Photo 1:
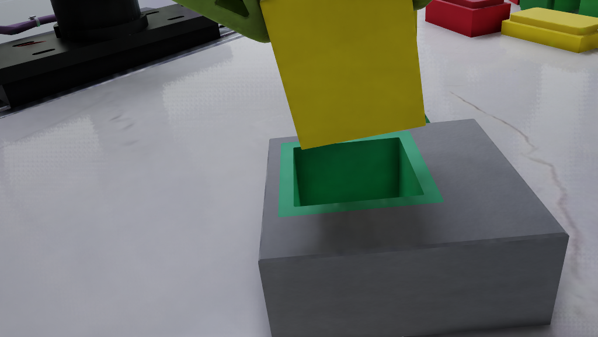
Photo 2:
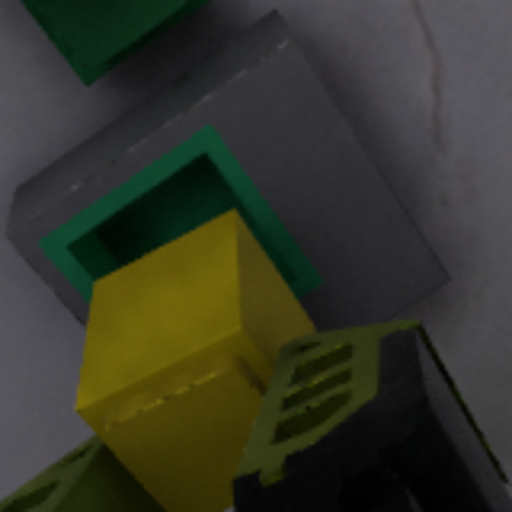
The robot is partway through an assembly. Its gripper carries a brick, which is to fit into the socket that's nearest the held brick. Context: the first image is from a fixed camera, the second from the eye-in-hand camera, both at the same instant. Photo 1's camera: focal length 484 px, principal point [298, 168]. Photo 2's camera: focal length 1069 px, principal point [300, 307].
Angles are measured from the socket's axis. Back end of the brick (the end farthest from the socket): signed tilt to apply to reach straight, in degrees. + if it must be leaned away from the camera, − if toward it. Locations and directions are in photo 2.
-8°
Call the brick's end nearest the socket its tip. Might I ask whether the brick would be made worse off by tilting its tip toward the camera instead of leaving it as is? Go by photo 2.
Yes
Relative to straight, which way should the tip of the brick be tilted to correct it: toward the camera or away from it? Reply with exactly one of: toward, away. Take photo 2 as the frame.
away
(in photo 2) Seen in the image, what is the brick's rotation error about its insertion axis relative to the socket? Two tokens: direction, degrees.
clockwise 3
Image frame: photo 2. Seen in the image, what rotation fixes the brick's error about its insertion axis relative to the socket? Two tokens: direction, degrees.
anticlockwise 3
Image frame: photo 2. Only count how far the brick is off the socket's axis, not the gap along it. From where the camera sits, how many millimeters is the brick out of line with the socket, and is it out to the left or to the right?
3 mm, to the right
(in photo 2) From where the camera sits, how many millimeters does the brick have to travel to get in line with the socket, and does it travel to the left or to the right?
3 mm, to the left
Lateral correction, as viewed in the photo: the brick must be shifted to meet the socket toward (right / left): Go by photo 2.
Left
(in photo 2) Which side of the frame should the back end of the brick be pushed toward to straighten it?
Right
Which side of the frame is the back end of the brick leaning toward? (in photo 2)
Left
